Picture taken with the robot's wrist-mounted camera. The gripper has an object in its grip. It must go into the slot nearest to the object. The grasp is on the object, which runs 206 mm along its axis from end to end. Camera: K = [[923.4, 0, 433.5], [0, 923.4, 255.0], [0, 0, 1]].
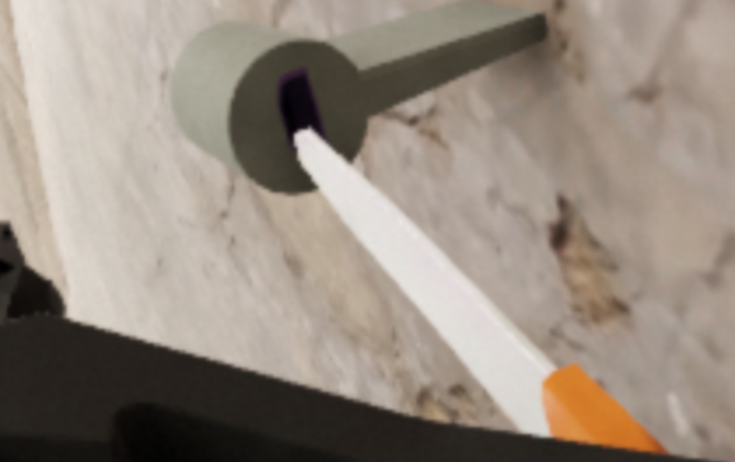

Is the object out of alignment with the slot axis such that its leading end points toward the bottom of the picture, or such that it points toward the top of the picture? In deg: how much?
up, 10°
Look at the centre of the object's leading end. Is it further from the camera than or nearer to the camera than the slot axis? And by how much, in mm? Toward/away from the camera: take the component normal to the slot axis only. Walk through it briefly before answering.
Leading end at x=299, y=146, slot at x=302, y=119
Gap along the axis ≈ 12.6 mm
Pushed straight in, it lands at x=275, y=134
Its miss has a component of 18.6 px nearer to the camera
Scale that way ≈ 3.98 px/mm
Offset = 18.6 / 3.98 = 4.7 mm
Final answer: nearer, 4.7 mm
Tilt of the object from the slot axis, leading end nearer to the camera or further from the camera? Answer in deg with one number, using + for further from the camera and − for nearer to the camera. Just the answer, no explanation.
3
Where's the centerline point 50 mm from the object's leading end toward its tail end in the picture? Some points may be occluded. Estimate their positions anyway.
x=392, y=250
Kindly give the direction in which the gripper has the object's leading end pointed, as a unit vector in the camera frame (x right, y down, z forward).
[-0.43, -0.45, 0.78]
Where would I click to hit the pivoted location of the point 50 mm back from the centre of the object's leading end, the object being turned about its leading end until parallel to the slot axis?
x=428, y=209
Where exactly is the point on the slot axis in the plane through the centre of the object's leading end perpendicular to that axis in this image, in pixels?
x=327, y=130
